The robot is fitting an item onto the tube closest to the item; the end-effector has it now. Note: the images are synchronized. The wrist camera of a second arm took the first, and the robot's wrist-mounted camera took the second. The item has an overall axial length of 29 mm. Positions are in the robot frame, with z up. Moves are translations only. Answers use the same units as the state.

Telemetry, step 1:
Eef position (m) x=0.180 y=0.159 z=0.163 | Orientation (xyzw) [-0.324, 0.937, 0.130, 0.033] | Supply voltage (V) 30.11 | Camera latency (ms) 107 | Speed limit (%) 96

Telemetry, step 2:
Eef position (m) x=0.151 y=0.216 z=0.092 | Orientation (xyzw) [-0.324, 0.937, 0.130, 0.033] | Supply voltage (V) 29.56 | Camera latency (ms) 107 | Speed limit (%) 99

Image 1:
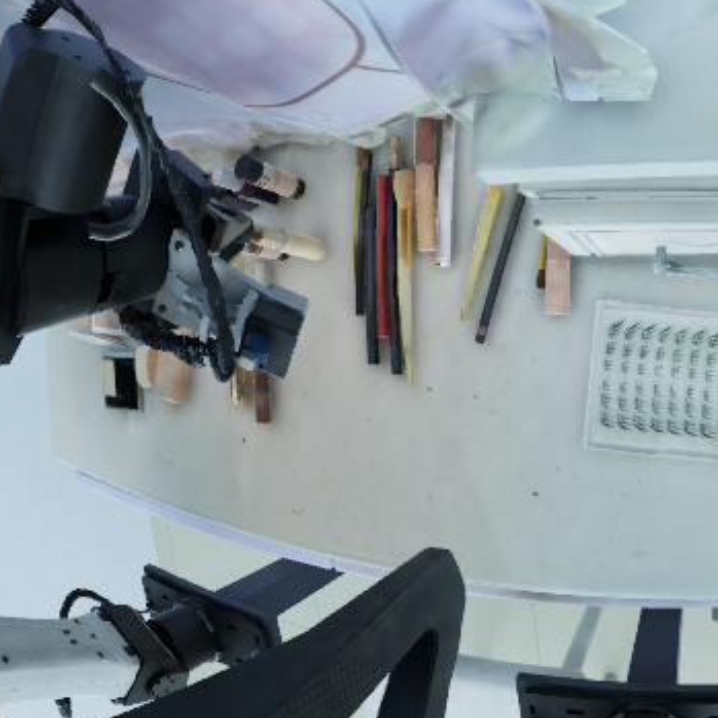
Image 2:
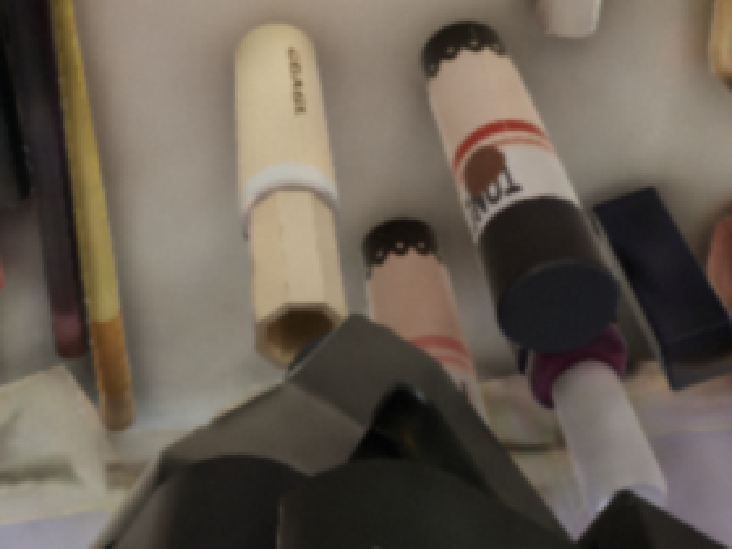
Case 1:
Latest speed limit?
99%
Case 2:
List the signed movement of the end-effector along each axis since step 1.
x=-0.029 y=0.057 z=-0.071
